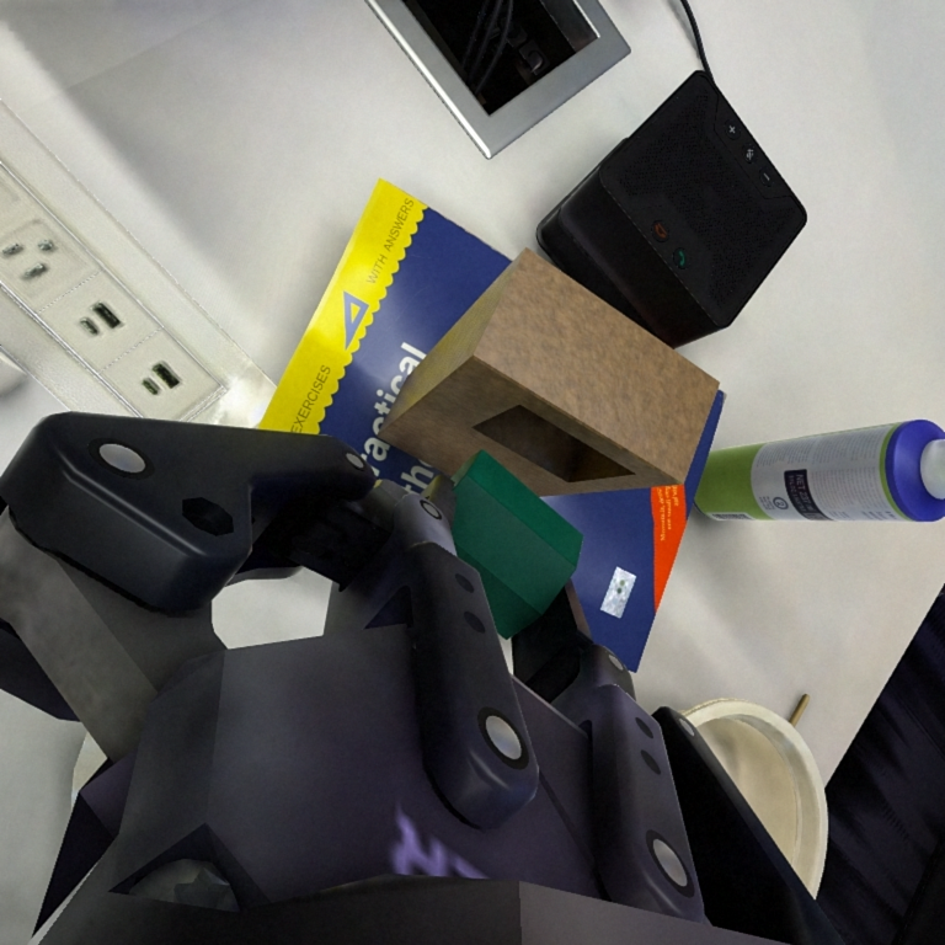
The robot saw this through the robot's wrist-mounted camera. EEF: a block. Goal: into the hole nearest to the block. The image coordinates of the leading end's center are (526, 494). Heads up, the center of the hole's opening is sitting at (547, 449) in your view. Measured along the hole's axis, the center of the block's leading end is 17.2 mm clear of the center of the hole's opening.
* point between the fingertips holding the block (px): (484, 550)
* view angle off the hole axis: 71°
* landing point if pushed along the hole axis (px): (547, 445)
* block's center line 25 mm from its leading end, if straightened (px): (493, 569)
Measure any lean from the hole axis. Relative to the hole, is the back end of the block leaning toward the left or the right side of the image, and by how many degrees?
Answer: Toward the left side, 14 degrees
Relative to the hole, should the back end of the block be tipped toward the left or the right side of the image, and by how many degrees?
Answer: Toward the right side, 14 degrees
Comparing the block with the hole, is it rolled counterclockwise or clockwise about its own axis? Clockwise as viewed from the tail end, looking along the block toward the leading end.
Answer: counterclockwise
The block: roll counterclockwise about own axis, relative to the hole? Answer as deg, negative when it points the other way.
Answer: 8
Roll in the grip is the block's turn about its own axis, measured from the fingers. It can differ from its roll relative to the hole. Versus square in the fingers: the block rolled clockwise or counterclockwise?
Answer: counterclockwise
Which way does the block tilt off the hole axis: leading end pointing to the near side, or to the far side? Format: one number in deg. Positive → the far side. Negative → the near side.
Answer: 0
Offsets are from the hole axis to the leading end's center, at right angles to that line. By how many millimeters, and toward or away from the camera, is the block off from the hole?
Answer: 4 mm toward the camera.
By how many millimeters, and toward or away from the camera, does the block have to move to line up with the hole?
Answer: 4 mm away from the camera.
